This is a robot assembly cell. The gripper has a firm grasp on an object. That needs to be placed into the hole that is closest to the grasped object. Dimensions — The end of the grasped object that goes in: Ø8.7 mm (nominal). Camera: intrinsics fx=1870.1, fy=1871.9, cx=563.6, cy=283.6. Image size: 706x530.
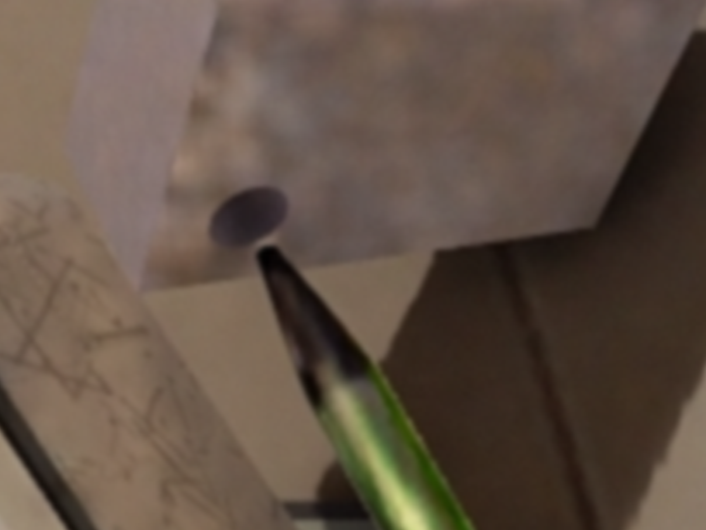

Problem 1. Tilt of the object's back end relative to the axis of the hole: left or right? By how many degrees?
Right, 1°
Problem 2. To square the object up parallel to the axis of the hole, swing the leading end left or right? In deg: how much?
Right, 1°
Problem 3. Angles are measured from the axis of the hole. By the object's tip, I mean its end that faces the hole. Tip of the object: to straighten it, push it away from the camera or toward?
Away
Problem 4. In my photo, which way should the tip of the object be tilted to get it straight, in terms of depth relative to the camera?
Away from the camera
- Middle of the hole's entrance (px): (248, 217)
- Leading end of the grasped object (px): (262, 245)
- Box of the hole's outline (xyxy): [207, 186, 289, 247]
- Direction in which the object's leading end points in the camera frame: [-0.51, -0.80, 0.31]
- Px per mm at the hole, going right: 8.0
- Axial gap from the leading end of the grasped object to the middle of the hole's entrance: 4.7 mm
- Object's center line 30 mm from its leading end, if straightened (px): (362, 427)
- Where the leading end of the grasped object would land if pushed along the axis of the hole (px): (247, 219)
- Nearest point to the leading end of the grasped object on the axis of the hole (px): (263, 243)
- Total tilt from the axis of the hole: 12°
